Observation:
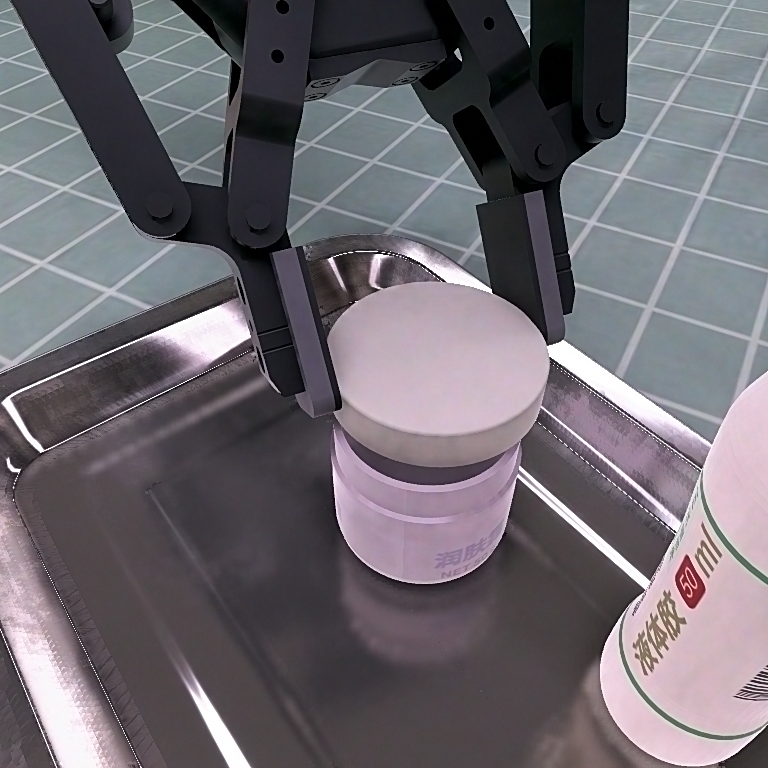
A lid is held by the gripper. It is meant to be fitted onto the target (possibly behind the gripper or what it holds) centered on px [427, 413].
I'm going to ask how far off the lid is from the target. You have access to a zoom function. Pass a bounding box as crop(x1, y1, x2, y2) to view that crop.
crop(280, 220, 610, 550)
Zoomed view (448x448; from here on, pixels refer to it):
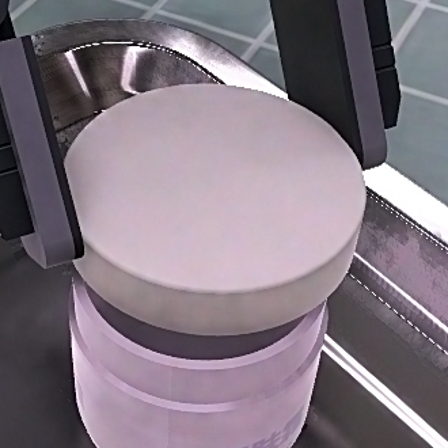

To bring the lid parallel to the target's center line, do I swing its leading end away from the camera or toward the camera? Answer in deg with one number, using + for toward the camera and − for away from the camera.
-1

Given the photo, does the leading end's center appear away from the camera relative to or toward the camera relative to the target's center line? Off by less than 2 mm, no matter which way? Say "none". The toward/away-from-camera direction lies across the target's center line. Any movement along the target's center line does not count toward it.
away

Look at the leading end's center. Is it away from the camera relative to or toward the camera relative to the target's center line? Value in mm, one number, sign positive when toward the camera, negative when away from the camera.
-9.3

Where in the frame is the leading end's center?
x=209, y=220

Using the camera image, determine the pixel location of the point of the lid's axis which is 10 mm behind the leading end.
x=212, y=180

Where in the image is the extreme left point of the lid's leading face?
x=65, y=210

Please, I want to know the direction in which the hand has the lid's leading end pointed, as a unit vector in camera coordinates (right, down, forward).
[0.00, 0.70, 0.71]

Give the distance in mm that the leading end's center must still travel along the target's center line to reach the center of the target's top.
1.2 mm

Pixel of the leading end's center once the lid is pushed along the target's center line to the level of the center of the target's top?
x=208, y=225
